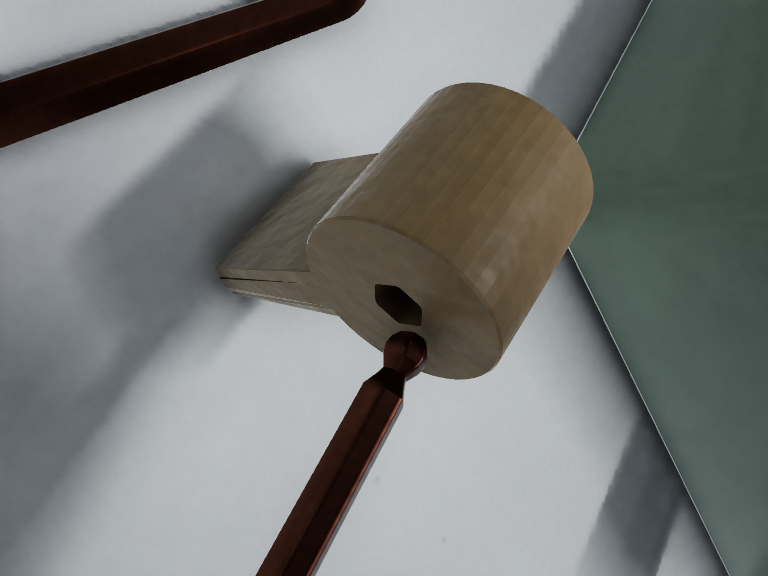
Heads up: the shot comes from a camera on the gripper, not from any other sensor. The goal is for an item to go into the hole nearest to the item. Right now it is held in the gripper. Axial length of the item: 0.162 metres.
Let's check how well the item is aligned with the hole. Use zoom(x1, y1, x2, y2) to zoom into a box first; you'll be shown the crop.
zoom(300, 240, 540, 480)
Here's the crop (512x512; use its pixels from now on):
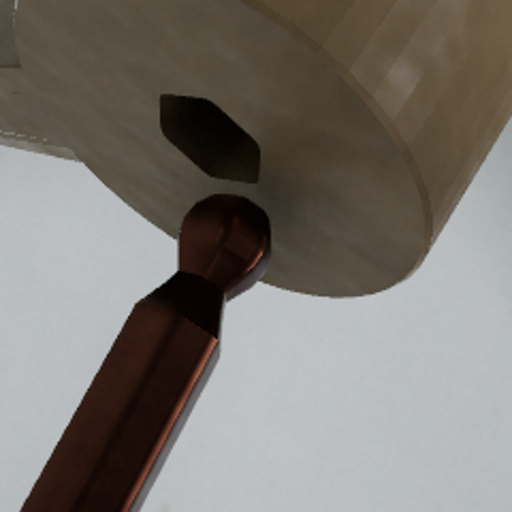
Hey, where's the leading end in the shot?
[245, 207]
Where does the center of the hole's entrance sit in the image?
[209, 139]
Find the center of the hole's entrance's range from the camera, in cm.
13.8 cm
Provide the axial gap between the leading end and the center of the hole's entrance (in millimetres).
3
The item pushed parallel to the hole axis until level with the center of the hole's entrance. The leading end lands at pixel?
[259, 186]
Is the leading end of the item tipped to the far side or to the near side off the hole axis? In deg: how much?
5° to the near side
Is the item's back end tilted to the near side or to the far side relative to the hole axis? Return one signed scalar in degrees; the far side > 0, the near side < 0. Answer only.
+5
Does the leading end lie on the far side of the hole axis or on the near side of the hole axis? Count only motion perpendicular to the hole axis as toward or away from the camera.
Far side
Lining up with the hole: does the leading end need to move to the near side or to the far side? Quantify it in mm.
2 mm to the near side
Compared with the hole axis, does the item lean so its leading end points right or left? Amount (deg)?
6° left
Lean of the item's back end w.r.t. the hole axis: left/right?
Right
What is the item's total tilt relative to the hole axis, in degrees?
7
